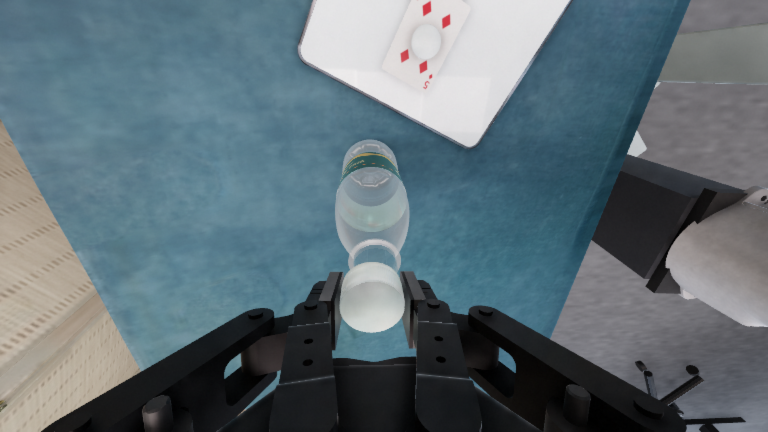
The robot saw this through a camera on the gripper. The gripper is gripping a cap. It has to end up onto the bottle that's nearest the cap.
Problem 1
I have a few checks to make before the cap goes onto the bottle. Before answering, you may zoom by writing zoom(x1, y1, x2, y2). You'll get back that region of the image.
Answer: zoom(340, 230, 440, 330)
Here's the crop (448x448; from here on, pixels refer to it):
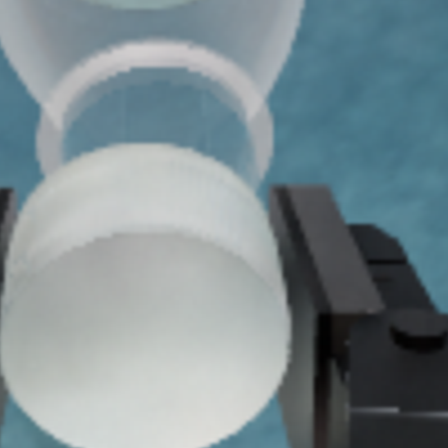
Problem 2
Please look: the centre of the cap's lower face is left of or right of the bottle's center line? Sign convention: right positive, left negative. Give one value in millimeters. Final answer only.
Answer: -2
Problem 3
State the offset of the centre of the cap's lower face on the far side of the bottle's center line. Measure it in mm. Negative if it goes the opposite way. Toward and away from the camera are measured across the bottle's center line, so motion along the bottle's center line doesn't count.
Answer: 0
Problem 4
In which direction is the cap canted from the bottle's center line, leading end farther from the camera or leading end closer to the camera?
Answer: farther
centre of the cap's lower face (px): (142, 252)
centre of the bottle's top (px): (159, 229)
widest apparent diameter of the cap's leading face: 262 px
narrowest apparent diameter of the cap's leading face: 212 px
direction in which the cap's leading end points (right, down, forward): [-0.06, -0.40, 0.91]
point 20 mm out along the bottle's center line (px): (164, 351)
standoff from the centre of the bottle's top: 4 mm
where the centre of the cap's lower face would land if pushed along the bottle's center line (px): (141, 227)
